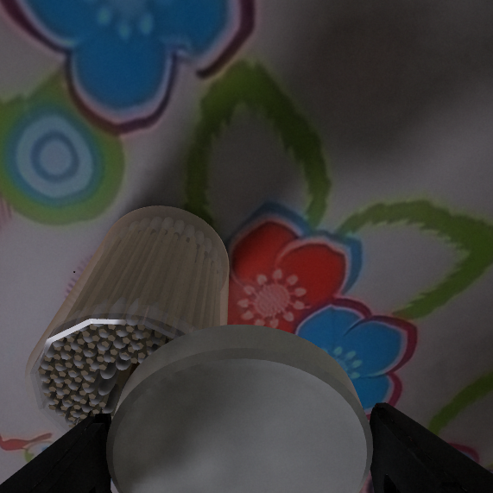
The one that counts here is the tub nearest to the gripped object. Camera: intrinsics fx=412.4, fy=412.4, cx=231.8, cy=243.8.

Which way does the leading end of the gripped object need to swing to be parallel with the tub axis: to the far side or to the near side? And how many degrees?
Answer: near side, 5°
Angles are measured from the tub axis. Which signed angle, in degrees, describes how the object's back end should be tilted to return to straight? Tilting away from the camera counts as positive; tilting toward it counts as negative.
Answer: +5°
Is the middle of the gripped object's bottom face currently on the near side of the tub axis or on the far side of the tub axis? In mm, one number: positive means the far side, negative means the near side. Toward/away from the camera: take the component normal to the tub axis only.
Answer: -11.9
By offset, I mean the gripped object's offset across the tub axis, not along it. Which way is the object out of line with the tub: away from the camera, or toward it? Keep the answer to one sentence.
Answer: It is out of line toward the camera.
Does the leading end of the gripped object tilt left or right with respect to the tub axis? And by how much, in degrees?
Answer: 0°
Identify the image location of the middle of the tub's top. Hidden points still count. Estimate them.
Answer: [125, 394]
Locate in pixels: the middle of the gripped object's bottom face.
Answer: [239, 429]
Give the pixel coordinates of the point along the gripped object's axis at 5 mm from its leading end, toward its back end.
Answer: [240, 447]
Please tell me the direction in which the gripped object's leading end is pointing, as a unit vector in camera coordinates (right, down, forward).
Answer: [-0.02, -0.36, 0.93]
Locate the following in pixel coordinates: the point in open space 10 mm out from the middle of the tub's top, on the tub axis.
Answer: [115, 425]
